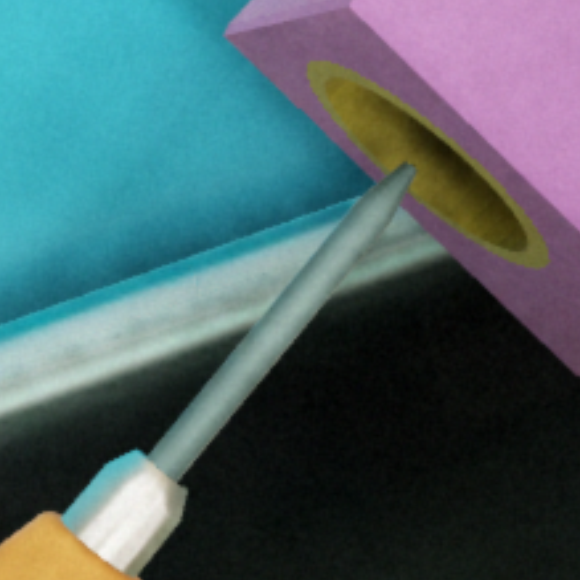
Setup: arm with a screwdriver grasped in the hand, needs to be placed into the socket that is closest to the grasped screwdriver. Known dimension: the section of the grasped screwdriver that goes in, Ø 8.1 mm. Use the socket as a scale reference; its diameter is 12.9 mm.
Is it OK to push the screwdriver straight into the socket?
Not yet. Swing the screwdriver's rear end 5° left, pivoting on its leading end. Then guide it straight in.
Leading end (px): (413, 163)
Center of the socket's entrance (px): (423, 164)
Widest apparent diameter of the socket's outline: 261 px
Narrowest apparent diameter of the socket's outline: 58 px
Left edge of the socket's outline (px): (324, 81)
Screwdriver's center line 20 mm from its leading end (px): (159, 472)
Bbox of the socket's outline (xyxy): [324, 76, 527, 251]
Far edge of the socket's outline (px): (404, 183)
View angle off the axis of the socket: 78°
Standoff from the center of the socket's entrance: 0.3 mm
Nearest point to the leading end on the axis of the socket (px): (419, 168)
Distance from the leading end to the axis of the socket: 0.4 mm
